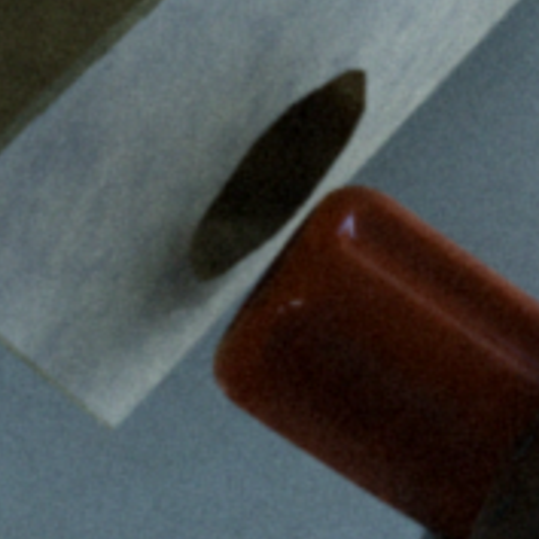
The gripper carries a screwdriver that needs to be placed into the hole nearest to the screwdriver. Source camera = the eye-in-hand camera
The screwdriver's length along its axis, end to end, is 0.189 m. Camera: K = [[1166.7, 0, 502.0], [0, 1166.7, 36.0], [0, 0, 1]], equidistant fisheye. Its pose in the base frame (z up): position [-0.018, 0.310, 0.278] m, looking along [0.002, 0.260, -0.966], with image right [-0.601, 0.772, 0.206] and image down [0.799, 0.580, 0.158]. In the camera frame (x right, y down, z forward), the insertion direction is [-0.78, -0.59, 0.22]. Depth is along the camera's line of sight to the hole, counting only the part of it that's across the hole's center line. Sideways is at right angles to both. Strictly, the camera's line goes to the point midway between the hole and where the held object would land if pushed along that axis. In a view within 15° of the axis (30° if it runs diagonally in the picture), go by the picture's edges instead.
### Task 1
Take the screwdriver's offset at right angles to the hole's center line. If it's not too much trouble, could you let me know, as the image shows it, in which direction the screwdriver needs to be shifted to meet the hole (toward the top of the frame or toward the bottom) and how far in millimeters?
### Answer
Toward the top of the frame, 9 mm
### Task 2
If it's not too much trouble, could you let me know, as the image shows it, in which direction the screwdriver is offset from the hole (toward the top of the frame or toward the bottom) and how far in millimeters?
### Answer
Toward the bottom of the frame, 9 mm
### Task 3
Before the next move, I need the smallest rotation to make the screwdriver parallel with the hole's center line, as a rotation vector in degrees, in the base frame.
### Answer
[18, 0, 0]
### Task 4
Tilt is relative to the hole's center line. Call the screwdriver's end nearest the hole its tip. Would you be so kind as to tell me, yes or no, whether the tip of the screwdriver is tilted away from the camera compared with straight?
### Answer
No
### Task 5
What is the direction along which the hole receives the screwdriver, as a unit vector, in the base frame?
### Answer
[0.00, -0.89, -0.46]
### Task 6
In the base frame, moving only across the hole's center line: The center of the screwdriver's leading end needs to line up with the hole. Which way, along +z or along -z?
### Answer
-z
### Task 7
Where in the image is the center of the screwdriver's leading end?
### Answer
[269, 272]
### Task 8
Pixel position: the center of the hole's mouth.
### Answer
[281, 177]
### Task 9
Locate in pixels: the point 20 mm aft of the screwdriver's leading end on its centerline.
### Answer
[415, 373]
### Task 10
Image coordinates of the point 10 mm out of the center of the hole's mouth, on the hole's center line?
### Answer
[348, 233]
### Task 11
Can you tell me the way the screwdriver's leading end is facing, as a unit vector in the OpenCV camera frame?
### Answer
[-0.80, -0.59, -0.10]
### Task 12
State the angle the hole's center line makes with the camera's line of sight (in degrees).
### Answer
73.3
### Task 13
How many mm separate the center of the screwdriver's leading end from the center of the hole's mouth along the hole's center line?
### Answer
6 mm
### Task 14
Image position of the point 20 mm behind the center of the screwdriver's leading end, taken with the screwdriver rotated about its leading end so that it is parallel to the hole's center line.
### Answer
[407, 389]
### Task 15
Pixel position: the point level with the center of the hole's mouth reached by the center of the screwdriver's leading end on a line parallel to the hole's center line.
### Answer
[229, 238]
